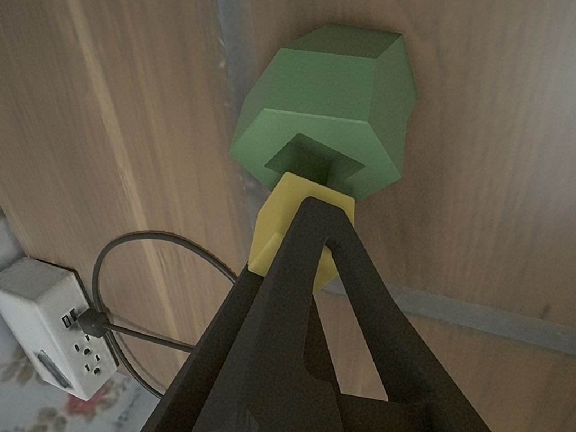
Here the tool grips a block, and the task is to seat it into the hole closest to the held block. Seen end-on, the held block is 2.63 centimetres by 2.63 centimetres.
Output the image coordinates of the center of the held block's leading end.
(304, 205)
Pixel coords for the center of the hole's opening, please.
(312, 166)
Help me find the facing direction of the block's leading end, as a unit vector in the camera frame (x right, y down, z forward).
[0.12, -0.78, 0.61]
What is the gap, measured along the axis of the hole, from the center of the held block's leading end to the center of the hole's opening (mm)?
14
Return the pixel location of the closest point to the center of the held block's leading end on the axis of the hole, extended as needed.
(306, 199)
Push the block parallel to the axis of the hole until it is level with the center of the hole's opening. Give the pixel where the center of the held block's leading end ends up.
(311, 171)
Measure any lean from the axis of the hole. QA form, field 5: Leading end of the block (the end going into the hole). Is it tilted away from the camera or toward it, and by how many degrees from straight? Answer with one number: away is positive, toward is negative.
12°
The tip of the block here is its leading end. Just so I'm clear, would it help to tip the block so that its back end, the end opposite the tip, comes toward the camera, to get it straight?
No
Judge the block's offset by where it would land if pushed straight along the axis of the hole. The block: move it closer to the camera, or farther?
Closer
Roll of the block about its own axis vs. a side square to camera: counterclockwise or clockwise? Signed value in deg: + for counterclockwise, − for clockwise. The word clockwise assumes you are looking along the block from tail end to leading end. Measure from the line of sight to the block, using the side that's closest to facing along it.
-22
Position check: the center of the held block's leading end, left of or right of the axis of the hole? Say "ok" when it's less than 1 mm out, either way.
ok
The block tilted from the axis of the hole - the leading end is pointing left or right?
Left
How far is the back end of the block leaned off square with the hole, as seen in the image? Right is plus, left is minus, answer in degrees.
3°
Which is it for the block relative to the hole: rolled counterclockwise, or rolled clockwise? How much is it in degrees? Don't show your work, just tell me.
6° counterclockwise
